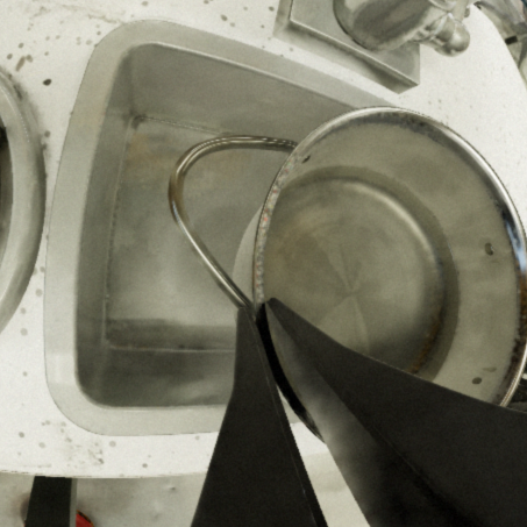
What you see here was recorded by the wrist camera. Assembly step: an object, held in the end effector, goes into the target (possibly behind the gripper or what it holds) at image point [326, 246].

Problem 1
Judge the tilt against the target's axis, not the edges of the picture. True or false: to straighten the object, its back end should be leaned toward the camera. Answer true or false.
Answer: false

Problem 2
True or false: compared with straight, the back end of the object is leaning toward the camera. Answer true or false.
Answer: true

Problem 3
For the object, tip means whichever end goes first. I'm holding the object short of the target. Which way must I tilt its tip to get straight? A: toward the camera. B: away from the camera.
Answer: A

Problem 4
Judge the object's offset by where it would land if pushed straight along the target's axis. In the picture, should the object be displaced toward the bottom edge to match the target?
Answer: No

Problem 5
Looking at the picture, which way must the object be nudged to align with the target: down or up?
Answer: Up

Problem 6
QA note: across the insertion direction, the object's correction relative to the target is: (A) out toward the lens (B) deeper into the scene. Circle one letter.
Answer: A

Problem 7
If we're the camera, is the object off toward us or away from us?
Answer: away from us

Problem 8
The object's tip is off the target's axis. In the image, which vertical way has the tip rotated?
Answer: Down

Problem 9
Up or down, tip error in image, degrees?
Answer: Down 11°
